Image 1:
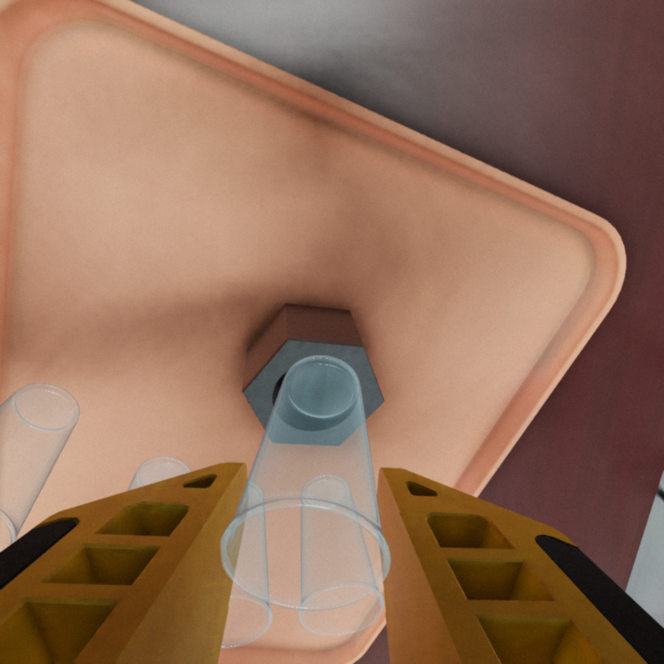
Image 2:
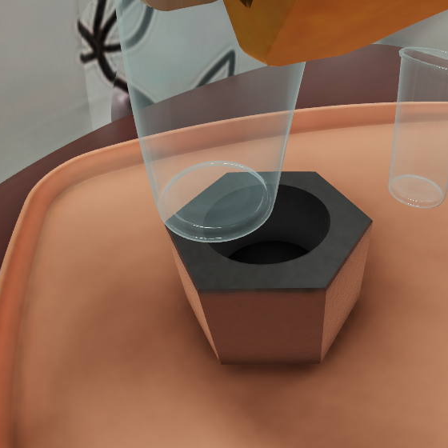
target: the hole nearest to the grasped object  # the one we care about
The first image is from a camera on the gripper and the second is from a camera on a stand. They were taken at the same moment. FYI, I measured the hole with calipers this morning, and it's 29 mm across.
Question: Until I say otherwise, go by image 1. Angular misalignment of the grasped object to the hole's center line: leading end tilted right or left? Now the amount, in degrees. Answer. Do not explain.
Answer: 9° right
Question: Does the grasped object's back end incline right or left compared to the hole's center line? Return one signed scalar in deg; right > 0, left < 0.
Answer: -9
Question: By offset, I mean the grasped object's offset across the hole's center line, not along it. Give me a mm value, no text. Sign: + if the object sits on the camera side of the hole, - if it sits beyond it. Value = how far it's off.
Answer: 11.0
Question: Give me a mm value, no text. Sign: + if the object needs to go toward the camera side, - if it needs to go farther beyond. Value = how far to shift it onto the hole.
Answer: -11.0
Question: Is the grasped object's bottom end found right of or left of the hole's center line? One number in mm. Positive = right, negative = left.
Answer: 2.3
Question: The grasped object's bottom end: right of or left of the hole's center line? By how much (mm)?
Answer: 2.3 mm right
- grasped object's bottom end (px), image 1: (321, 388)
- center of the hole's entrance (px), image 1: (315, 397)
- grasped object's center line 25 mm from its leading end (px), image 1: (315, 447)
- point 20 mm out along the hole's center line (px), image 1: (322, 438)
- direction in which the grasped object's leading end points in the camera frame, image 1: [0.04, -0.47, 0.88]
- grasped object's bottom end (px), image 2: (216, 197)
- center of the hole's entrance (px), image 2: (266, 218)
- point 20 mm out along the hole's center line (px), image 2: (262, 138)
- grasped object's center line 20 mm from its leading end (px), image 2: (214, 107)
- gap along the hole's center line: 10.5 mm
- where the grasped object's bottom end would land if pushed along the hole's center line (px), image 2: (222, 238)
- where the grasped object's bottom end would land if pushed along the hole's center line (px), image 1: (318, 369)
